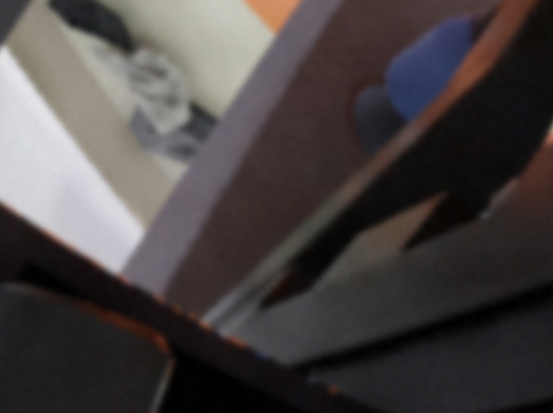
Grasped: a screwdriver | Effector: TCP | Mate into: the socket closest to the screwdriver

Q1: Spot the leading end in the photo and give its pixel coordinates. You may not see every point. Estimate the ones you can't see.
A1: (415, 96)
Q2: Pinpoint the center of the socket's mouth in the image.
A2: (393, 127)
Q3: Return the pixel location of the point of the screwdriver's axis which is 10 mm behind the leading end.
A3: (456, 67)
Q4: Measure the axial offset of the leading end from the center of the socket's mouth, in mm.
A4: 7.3 mm
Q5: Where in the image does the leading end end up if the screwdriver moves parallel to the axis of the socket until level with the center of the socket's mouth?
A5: (387, 117)
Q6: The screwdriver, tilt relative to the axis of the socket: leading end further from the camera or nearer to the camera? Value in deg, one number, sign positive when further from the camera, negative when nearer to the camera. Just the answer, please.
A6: 3
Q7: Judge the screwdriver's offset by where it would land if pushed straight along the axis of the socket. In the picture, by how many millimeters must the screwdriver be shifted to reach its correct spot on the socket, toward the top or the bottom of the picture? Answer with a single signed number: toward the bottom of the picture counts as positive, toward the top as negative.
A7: +1.8 mm
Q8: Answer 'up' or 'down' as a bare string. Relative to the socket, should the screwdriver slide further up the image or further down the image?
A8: down
